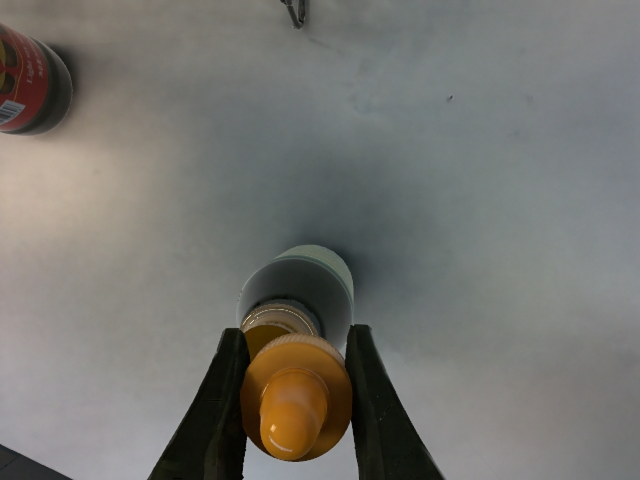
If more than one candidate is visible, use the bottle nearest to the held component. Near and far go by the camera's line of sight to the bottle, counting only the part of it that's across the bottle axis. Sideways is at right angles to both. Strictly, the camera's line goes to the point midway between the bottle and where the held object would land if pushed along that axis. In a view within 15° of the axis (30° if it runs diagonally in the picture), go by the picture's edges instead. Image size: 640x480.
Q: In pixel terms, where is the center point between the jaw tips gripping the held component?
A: (297, 344)
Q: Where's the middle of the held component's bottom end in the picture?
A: (299, 385)
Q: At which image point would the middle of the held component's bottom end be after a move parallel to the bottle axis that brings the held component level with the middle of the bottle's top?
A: (304, 368)
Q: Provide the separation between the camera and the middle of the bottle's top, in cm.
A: 15.5 cm
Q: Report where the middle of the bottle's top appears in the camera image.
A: (268, 362)
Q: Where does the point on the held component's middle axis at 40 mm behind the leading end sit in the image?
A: (289, 427)
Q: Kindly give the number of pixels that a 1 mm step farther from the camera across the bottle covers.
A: 3.0
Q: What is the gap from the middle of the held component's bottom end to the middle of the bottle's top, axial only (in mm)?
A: 14.4 mm
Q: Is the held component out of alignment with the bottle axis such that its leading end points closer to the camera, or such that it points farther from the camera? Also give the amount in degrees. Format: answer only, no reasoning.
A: farther, 10 degrees
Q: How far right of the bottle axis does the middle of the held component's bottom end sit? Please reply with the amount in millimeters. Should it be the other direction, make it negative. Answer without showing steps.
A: 11.7
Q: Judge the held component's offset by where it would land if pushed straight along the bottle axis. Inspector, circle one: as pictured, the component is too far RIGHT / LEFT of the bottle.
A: Right
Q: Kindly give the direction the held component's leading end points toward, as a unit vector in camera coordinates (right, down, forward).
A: [0.01, 0.10, 0.99]
